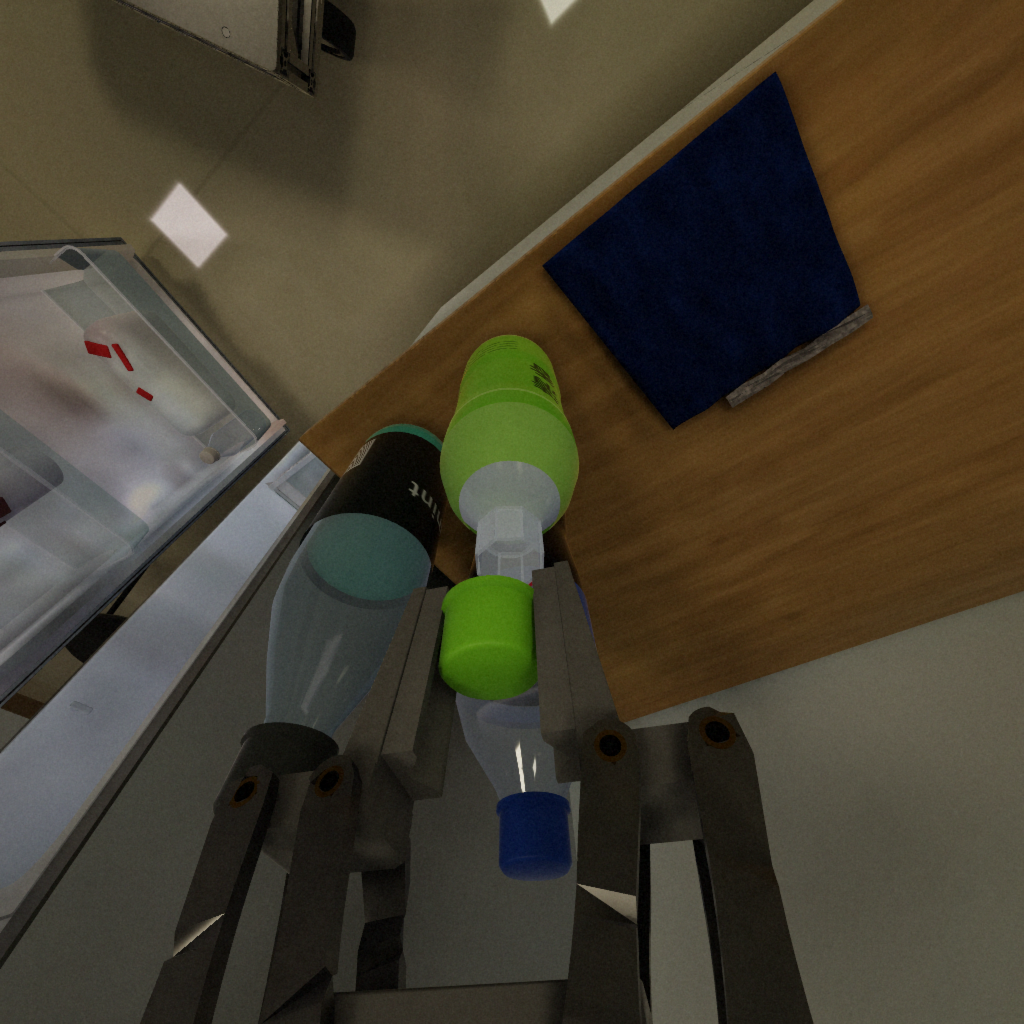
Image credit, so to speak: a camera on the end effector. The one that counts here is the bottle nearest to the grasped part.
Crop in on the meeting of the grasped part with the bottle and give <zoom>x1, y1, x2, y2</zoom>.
<zoom>360, 490, 620, 750</zoom>
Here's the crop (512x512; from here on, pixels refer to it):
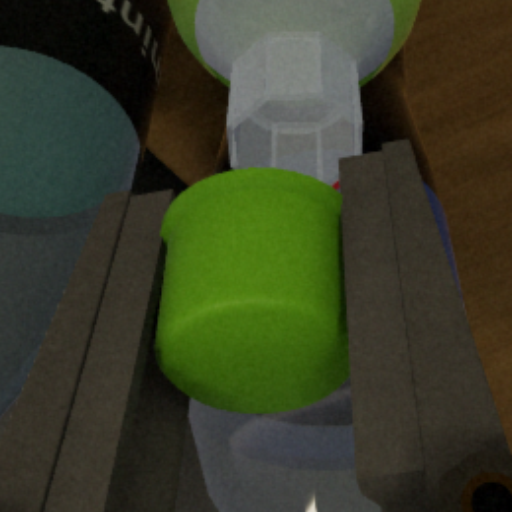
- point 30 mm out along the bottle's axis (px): (295, 276)
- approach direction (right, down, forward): [-0.01, -0.58, 0.82]
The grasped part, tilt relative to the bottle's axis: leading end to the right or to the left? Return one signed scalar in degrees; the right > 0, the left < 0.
-1
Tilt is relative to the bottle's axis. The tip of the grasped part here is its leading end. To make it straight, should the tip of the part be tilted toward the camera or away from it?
The tip should be tilted 2° away from the camera.
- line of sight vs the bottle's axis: 43°
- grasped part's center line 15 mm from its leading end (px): (259, 317)
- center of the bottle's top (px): (295, 145)
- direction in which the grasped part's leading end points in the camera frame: [-0.02, -0.60, 0.80]
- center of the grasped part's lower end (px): (261, 237)
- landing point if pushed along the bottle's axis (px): (264, 146)
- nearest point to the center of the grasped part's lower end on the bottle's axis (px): (295, 236)
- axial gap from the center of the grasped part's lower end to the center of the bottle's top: 22.0 mm
